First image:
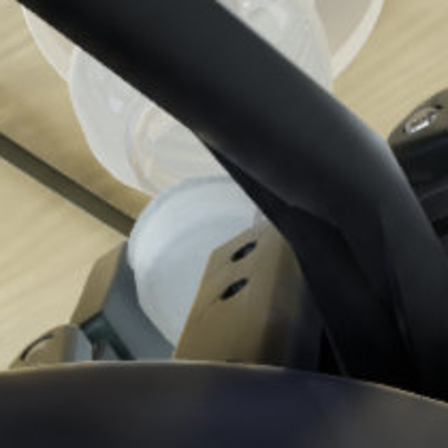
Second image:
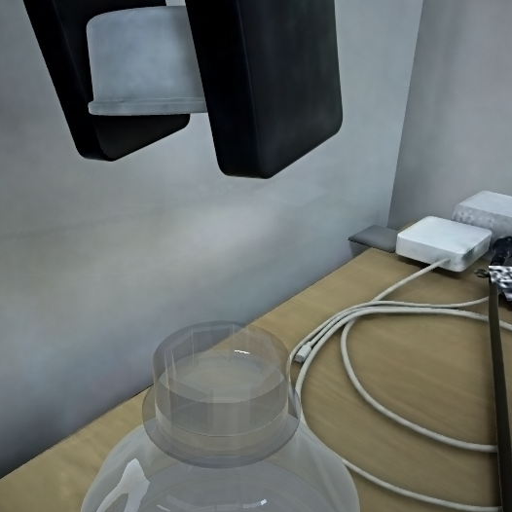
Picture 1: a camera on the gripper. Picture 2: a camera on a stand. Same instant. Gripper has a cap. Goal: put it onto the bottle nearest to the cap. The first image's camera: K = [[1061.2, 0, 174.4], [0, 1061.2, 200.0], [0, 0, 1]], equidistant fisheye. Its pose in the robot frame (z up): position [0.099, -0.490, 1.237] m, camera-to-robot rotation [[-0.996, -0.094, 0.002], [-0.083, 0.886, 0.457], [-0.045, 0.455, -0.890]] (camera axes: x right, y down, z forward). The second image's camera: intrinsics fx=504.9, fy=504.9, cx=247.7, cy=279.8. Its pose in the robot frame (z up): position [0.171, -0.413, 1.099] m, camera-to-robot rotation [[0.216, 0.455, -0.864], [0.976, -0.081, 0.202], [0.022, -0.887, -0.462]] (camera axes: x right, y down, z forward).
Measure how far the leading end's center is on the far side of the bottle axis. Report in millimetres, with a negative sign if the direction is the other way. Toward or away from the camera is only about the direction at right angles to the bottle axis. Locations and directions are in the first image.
-3.9
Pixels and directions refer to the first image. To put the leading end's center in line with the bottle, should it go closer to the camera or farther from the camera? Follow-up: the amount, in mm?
3.9 mm farther
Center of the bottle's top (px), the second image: (221,355)
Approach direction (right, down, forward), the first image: [0.04, -0.45, 0.89]
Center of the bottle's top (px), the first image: (195,162)
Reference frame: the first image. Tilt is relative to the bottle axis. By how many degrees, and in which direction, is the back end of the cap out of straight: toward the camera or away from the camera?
2°, toward the camera
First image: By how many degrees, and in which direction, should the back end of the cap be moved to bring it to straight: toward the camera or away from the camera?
2°, away from the camera
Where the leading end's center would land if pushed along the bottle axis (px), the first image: (218,145)
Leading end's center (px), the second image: (189,108)
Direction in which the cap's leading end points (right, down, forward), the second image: [0.04, 0.93, 0.36]
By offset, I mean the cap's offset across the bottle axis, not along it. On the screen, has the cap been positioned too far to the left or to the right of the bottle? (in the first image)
It has been positioned too far to the right.
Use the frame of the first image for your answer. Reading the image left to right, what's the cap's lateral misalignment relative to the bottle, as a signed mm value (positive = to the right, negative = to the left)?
+4.4 mm
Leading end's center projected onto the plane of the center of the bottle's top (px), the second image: (196,345)
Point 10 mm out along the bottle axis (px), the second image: (221,308)
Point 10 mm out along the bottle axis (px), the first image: (194,184)
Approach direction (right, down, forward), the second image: [-0.02, 0.89, 0.46]
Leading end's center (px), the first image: (215,253)
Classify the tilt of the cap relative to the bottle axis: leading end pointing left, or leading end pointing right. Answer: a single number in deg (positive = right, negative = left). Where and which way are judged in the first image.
-7
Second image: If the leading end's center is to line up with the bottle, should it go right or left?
Right
